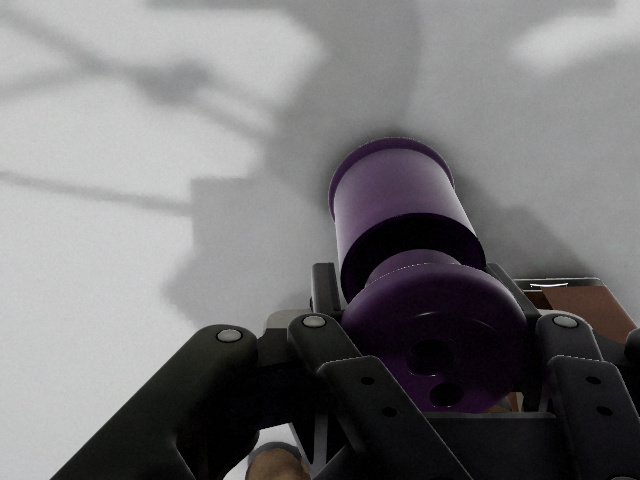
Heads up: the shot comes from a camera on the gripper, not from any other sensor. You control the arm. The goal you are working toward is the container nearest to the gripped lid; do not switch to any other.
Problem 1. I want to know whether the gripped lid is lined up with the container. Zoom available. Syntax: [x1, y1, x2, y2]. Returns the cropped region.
[240, 160, 540, 460]
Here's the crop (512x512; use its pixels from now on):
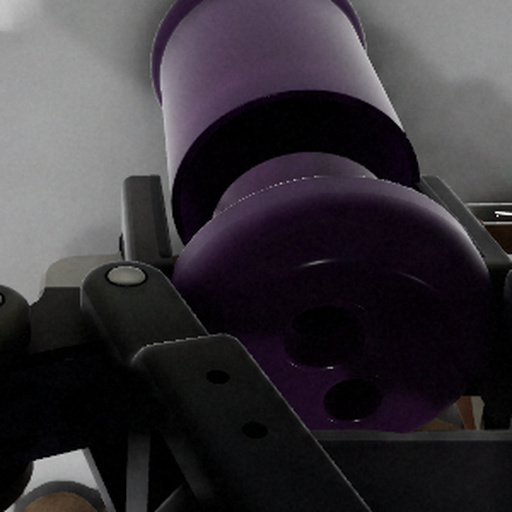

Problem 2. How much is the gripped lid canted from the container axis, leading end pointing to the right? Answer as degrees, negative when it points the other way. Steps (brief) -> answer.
Leading end at x=301, y=227
30 mm back along its center line: x=336, y=365
If it were straight, that would be at x=338, y=361
The difference has a component of 2.5 px to the left
At about 7.54 px/mm, that's 2.5 / 7.54 = 0.3 mm
Its back end leans asin(0.3 / 30) = 1° that way, so its leading end points to the right
=> 1

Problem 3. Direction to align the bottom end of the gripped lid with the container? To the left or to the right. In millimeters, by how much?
Right, 0.3 mm

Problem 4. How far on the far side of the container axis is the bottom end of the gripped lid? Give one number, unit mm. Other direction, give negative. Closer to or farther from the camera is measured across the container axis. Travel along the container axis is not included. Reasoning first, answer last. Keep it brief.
Leading end at x=301, y=227, container at x=295, y=199
Gap along the axis ≈ 11.5 mm
Pushed straight in, it lands at x=290, y=187
Its miss has a component of 12.5 px nearer to the camera
Scale that way ≈ 4.77 px/mm
Offset = 12.5 / 4.77 = 2.6 mm
=> -2.6
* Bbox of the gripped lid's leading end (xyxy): [211, 152, 392, 296]
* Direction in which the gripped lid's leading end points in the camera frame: [-0.02, -0.53, 0.84]
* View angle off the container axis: 36°
